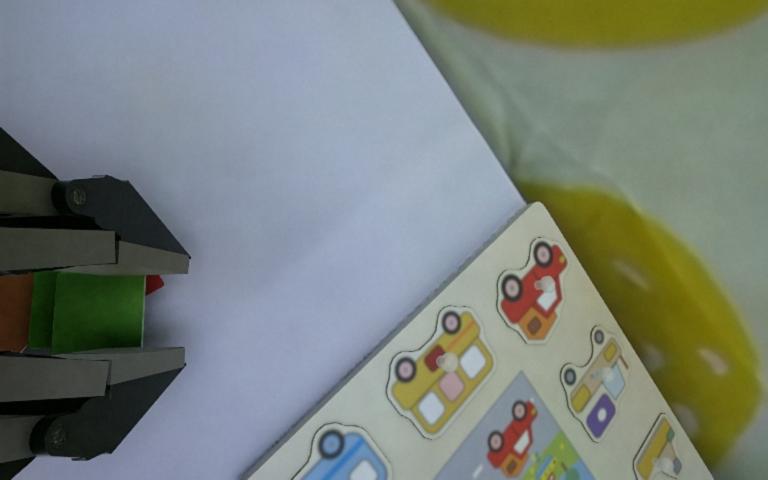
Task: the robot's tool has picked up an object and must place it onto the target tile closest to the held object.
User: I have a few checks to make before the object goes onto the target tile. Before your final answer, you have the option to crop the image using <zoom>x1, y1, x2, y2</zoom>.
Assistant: <zoom>0, 200, 230, 430</zoom>
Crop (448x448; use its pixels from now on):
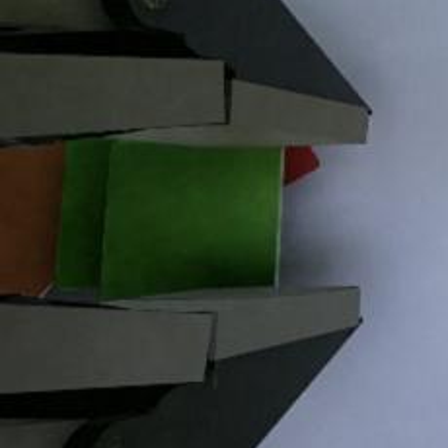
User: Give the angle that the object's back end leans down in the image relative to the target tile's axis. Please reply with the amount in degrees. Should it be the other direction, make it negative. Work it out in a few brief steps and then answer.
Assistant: Leading end at [198, 218]
10 mm back along its center line: [179, 218]
If it were straight, that would be at [196, 217]
The difference has a component of 1.2 px down in the image
At about 6.39 px/mm, that's 1.2 / 6.39 = 0.2 mm
Its back end leans asin(0.2 / 10) = 1° that way, so its leading end points up in the image
So: +1
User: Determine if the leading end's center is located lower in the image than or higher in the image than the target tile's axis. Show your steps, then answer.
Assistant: Leading end at [198, 218], target tile at [149, 211]
Gap along the axis ≈ 11.8 mm
Pushed straight on, it lands at [200, 219]
Its miss has a component of 7.0 px down in the image
Scale that way ≈ 5.71 px/mm
Offset = 7.0 / 5.71 = 1.2 mm
So: lower
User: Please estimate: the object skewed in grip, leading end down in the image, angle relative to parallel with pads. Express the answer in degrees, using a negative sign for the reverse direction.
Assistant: 0
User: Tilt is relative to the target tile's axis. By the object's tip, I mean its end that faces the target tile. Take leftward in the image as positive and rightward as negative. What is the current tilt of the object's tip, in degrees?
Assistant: -14°
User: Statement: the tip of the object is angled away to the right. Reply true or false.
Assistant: true
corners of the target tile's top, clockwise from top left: [66, 136], [237, 139], [229, 283], [52, 291]
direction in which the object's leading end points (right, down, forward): [-0.25, 0.14, 0.96]
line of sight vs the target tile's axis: 4°
